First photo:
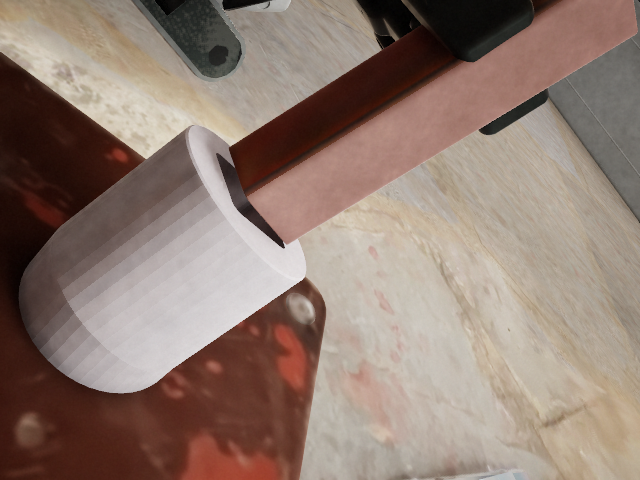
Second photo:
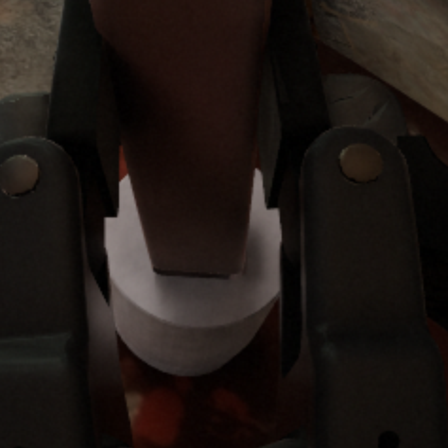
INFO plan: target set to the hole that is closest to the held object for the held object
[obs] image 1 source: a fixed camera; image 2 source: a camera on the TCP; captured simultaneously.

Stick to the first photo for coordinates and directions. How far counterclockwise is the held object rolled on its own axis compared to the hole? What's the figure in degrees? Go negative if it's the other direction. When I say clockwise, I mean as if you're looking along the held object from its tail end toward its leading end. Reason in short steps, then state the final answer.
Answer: Across its leading end, its midline runs from (235, 169) to (278, 221)
Matched to the hole, that would run from (235, 170) to (278, 219)
So it's rolled about 3° clockwise
Final answer: -3
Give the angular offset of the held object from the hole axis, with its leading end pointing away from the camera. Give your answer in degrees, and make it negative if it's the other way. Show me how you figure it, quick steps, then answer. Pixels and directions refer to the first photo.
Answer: If it were straight, the held object would be seen about 76° from end-on
It's seen about 80° from end-on
Its tail end leans 80 - 76 = 4° away from the camera, so its leading end points towards the camera
Final answer: -4
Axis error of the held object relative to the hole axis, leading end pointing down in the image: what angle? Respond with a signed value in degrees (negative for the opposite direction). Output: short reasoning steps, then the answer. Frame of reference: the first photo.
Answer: Leading end at (257, 196)
50 mm back along its center line: (412, 100)
If it were straight, that would be at (405, 88)
The difference has a component of 13.9 px down in the image
At about 3.75 px/mm, that's 13.9 / 3.75 = 3.7 mm
Its tail end leans asin(3.7 / 50) = 4° that way, so its leading end points up in the image
Final answer: -4
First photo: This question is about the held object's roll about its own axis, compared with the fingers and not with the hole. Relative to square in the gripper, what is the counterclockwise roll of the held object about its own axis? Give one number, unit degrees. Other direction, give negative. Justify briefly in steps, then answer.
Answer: Across its leading end, its midline runs from (235, 169) to (278, 221)
Square in the fingers, that would run from (236, 173) to (277, 217)
So it's rolled about 8° clockwise
Final answer: -8
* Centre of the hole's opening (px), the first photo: (250, 200)
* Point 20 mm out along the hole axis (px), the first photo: (307, 159)
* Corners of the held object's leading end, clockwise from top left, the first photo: (226, 143), (268, 195), (289, 249), (244, 197)
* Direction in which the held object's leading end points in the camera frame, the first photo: [-0.85, 0.51, 0.13]
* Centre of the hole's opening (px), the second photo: (200, 232)
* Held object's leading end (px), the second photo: (200, 228)
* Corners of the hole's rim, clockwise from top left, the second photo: (156, 187), (246, 193), (246, 280), (149, 274)
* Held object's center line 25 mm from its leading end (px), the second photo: (197, 181)
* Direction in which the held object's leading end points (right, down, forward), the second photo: [0.00, 0.61, 0.79]
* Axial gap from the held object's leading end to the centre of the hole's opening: 2.4 mm
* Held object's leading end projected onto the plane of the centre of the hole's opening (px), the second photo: (199, 232)
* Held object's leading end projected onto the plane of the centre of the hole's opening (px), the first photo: (251, 201)
